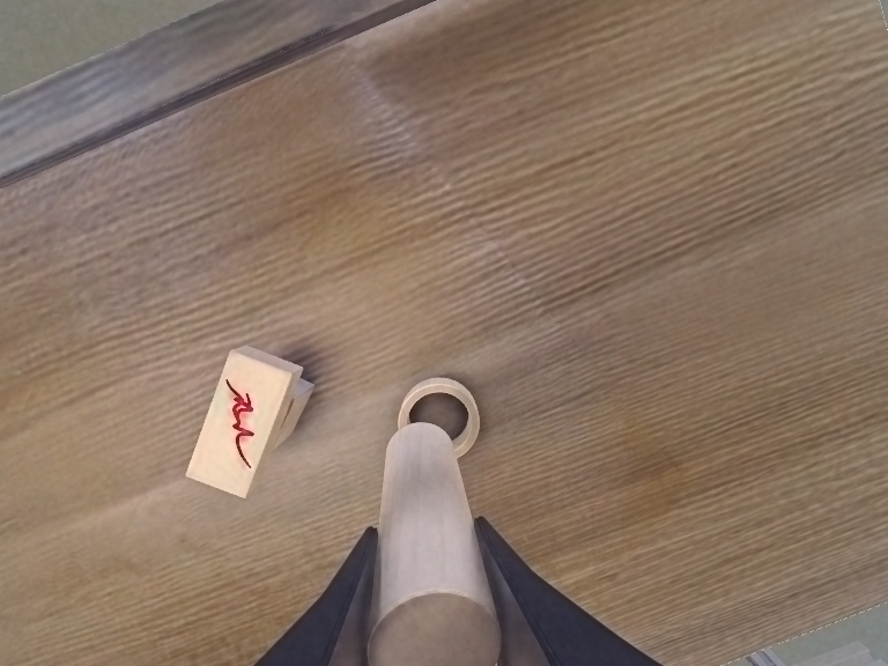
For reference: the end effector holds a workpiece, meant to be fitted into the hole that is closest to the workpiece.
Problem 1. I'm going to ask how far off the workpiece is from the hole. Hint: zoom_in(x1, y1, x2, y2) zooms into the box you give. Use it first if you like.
zoom_in(160, 236, 590, 666)
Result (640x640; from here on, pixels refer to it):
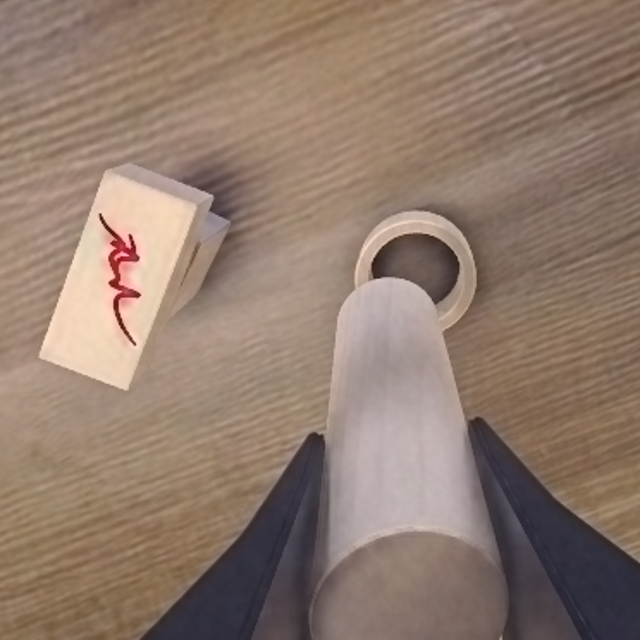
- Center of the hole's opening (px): (415, 279)
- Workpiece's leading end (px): (388, 325)
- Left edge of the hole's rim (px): (366, 277)
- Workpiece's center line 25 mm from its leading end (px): (391, 371)
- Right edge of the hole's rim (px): (464, 282)
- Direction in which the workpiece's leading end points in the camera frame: [-0.09, -0.18, 0.98]
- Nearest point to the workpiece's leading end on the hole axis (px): (415, 313)
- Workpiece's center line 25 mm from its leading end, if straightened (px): (383, 364)
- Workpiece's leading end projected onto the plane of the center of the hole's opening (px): (392, 289)
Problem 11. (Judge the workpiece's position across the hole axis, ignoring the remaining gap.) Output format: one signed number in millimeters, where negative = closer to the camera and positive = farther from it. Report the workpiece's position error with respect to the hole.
4.1
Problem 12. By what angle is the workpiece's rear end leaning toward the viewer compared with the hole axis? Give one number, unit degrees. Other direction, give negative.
-4
